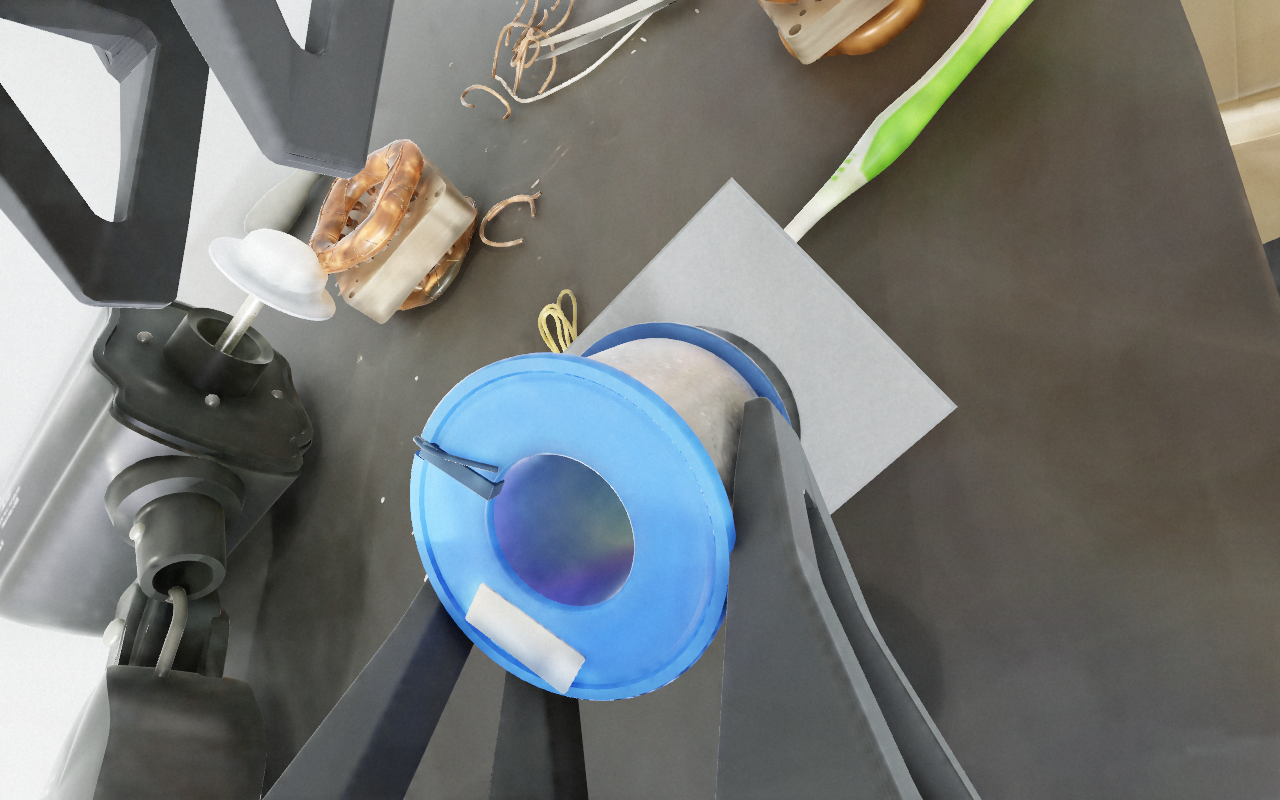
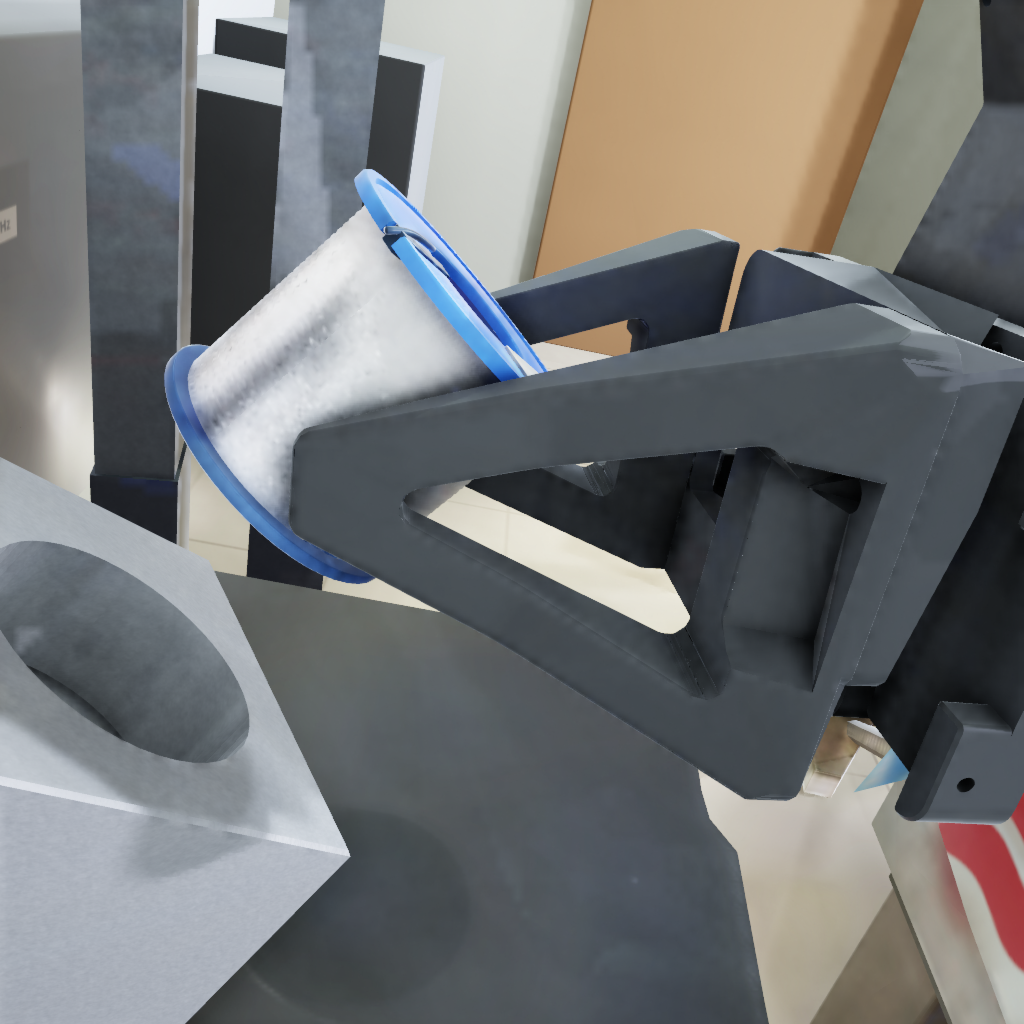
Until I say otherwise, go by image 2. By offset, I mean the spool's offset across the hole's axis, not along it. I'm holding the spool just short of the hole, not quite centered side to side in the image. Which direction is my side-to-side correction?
Rightward.

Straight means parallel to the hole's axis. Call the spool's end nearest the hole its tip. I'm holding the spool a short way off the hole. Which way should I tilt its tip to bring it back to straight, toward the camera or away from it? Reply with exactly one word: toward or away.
toward

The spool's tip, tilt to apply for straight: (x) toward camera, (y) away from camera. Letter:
x

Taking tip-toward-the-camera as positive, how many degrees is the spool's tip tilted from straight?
-10 degrees

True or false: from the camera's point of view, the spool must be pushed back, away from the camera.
False

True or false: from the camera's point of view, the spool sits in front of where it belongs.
False

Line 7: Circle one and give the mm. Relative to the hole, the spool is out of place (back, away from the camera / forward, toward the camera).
Back, away from the camera, 3.0 mm

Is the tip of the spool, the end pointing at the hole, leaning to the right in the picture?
No

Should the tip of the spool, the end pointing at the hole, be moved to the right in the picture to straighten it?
Yes
